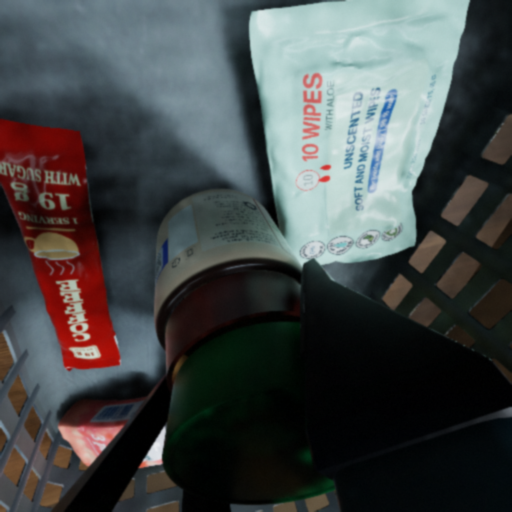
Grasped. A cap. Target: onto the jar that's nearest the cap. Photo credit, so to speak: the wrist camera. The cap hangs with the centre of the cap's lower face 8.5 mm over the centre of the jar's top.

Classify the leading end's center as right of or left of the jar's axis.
Right

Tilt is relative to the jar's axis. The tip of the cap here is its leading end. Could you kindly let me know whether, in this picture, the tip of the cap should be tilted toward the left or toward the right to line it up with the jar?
The tip should be tilted toward the left.

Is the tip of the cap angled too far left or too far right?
Too far right

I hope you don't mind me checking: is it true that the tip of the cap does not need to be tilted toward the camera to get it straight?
No

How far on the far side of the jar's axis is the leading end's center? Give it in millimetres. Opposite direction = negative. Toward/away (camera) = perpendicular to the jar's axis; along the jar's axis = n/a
5

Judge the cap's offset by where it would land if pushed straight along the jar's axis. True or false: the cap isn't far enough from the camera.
False

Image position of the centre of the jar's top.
(252, 366)

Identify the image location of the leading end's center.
(271, 392)

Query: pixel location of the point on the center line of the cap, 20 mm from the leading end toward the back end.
(280, 456)

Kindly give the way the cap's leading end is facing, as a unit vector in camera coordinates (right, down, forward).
[-0.08, -0.51, 0.85]

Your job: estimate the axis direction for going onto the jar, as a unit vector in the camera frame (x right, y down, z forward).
[-0.26, -0.61, 0.75]

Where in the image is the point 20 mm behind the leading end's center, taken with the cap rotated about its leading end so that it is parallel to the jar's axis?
(292, 458)

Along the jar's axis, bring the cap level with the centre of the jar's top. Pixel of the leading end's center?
(264, 369)

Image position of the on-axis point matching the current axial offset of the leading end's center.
(259, 389)

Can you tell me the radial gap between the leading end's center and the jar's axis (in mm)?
6 mm
